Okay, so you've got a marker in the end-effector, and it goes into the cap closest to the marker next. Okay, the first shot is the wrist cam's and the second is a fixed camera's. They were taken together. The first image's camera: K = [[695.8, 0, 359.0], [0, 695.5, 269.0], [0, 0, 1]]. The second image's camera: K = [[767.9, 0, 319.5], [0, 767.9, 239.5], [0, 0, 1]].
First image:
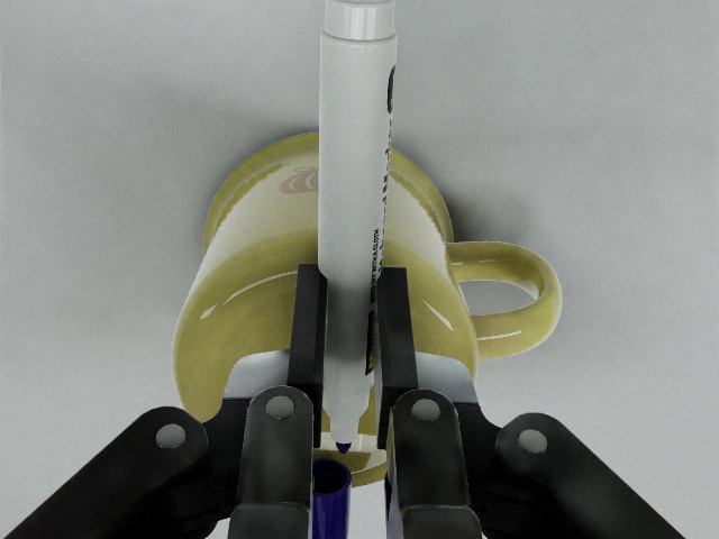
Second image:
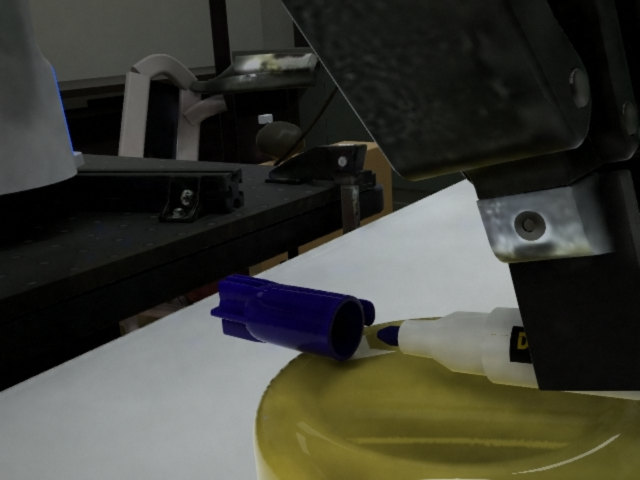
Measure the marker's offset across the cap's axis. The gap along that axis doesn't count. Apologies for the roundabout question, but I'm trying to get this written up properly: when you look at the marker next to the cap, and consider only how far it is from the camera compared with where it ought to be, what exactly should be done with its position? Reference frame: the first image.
Move it farther from the camera
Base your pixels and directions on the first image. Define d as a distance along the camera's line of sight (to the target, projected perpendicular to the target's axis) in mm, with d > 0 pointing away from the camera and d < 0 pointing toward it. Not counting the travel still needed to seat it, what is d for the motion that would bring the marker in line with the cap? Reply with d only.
3
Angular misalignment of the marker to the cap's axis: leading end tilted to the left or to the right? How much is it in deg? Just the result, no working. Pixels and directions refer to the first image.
left, 0.4°
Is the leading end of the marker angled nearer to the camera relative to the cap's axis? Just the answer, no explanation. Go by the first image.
no
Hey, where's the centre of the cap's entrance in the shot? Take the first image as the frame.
(324, 476)
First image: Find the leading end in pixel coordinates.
(343, 452)
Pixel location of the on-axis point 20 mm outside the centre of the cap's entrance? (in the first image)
(325, 422)
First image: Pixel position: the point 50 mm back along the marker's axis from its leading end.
(348, 309)
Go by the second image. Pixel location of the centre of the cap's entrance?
(347, 328)
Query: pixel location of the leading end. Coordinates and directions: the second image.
(377, 334)
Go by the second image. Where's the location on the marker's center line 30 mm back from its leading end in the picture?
(505, 345)
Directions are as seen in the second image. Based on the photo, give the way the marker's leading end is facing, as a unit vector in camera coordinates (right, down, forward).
[-0.79, 0.00, 0.61]
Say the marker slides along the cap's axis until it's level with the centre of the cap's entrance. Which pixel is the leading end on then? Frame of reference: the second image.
(334, 325)
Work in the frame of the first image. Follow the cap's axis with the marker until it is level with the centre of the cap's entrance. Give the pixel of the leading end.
(342, 483)
